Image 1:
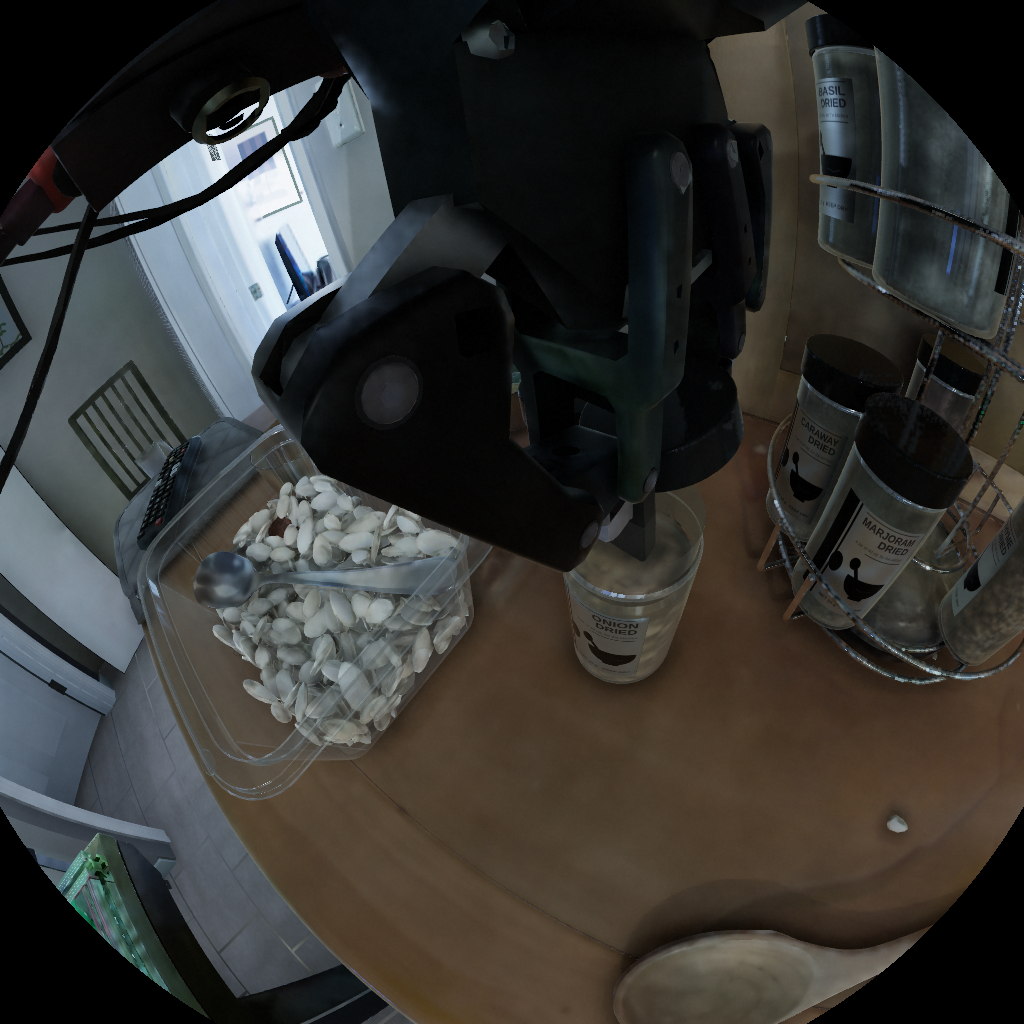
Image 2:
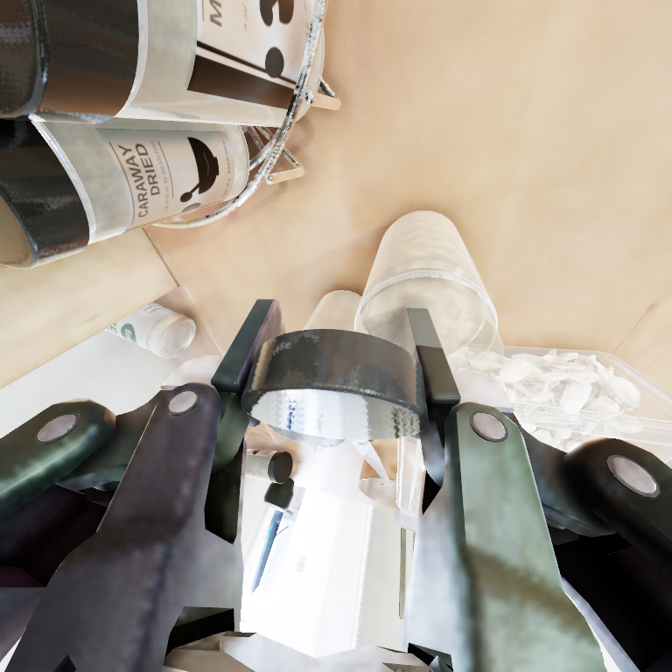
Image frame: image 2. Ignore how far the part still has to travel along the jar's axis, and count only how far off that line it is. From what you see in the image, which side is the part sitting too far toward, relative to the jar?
The left
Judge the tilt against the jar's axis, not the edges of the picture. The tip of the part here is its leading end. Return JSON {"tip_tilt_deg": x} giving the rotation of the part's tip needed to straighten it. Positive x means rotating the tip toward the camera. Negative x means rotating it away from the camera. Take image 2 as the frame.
{"tip_tilt_deg": -16}
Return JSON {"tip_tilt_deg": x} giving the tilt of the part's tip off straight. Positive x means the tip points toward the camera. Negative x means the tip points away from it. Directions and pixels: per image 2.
{"tip_tilt_deg": 16}
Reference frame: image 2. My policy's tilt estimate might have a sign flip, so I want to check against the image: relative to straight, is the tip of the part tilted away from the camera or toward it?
The tip is tilted toward the camera.
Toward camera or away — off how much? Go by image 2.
2.3 mm away from the camera.
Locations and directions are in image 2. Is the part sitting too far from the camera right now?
Yes
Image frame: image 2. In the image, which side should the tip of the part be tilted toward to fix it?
Right
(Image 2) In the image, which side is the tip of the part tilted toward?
Left
